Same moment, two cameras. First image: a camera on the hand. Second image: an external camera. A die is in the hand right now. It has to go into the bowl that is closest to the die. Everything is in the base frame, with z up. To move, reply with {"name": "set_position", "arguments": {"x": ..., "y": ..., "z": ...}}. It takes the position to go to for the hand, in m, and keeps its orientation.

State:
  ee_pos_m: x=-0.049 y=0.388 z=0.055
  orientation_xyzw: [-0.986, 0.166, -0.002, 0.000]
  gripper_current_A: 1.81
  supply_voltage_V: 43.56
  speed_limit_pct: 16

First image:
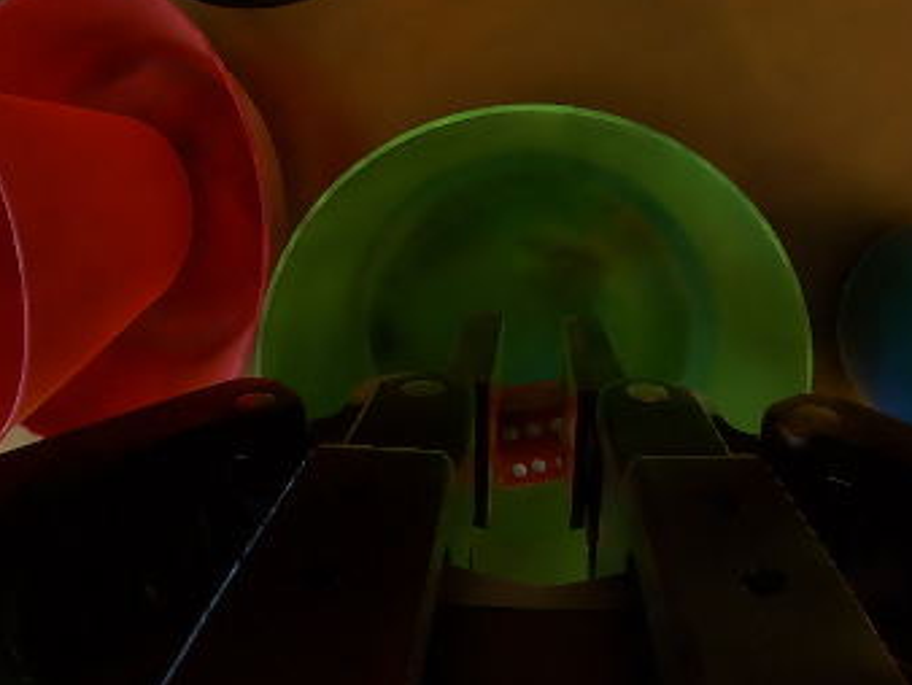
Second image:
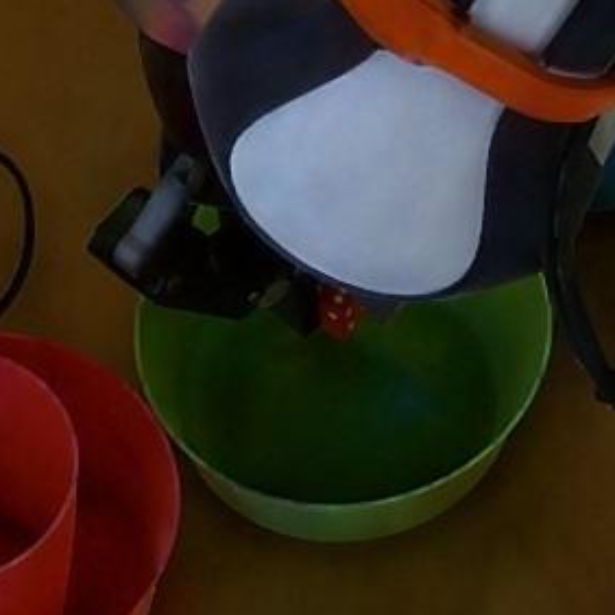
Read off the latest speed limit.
16%
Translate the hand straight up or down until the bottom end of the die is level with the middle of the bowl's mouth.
{"name": "set_position", "arguments": {"x": -0.049, "y": 0.388, "z": 0.048}}
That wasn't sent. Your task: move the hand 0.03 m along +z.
{"name": "set_position", "arguments": {"x": -0.049, "y": 0.388, "z": 0.085}}
